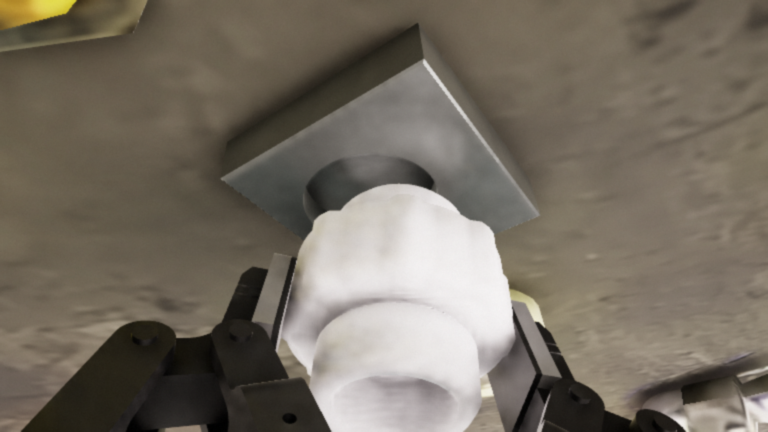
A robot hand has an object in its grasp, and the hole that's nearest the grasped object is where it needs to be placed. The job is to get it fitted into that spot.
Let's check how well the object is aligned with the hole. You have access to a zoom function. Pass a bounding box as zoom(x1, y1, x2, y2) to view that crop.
zoom(140, 2, 570, 432)
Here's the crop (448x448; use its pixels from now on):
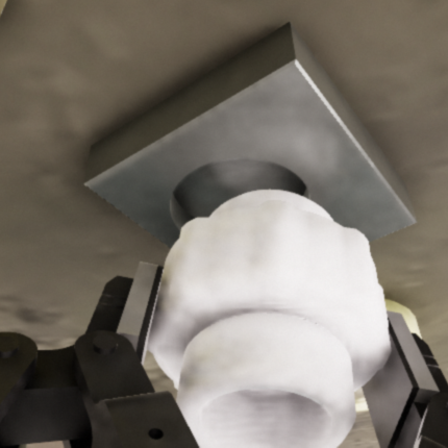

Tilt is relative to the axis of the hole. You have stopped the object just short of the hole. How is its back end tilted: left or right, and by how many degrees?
Left, 5°

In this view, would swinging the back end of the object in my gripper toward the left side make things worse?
Yes

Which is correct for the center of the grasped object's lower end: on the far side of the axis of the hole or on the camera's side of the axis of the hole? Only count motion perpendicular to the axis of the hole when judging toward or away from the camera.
far side

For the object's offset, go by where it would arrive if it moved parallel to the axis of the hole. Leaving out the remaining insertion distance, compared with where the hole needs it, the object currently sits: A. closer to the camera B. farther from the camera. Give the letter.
B

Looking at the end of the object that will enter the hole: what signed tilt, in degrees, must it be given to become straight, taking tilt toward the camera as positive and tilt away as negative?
8°

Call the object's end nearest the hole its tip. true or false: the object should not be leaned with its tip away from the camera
true

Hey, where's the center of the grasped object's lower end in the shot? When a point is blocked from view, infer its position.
(270,237)

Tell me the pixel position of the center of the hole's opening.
(240,208)

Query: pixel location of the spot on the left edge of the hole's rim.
(170,213)

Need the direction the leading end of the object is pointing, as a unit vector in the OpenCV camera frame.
[0.04, -0.67, 0.74]

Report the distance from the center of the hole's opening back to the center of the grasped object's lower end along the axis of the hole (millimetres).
8.3 mm

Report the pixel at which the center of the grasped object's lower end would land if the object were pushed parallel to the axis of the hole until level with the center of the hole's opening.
(269,217)

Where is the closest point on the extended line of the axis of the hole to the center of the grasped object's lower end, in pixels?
(241,229)
